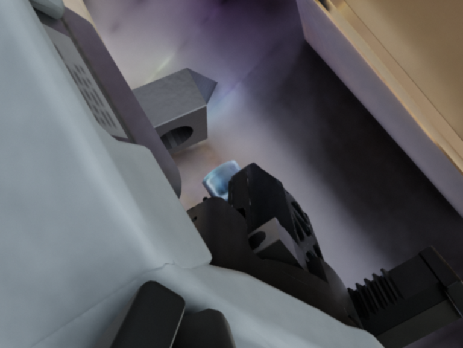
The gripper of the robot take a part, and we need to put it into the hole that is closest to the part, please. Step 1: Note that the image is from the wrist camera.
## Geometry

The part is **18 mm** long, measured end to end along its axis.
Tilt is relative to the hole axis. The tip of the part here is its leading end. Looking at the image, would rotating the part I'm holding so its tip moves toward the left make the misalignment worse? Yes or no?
Yes
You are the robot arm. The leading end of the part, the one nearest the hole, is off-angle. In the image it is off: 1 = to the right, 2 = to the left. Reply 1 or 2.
2
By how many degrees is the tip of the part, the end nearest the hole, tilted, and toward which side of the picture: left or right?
7° to the left
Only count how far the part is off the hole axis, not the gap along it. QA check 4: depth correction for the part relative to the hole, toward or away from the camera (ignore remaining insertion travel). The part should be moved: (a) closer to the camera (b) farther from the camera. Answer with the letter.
b
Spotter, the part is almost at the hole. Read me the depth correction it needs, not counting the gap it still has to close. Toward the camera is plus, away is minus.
-5 mm
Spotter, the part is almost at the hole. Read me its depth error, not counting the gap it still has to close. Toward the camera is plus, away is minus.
+5 mm
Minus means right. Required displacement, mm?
11 mm
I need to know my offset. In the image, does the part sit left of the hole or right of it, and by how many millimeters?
Right of it, 11 mm
